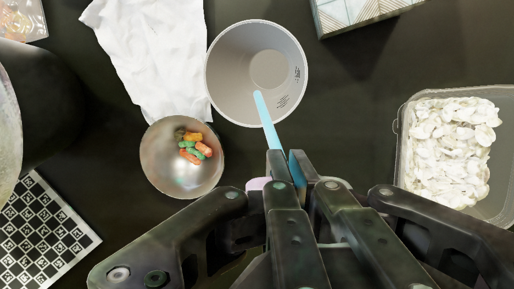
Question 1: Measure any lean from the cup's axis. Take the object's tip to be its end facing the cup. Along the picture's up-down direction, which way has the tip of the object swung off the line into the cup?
Upward
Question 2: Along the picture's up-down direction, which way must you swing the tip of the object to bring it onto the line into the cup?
Downward
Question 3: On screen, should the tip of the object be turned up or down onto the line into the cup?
down
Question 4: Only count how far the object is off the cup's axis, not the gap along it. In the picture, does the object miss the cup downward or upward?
It misses downward in the picture.
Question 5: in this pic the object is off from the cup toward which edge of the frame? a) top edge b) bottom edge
b
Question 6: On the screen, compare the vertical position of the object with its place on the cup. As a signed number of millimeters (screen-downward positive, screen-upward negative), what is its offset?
+14 mm
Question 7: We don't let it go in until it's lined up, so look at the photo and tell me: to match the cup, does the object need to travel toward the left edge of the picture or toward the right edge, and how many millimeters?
Toward the left edge, 5 mm
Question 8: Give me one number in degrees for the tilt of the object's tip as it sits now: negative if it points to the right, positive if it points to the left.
+12°
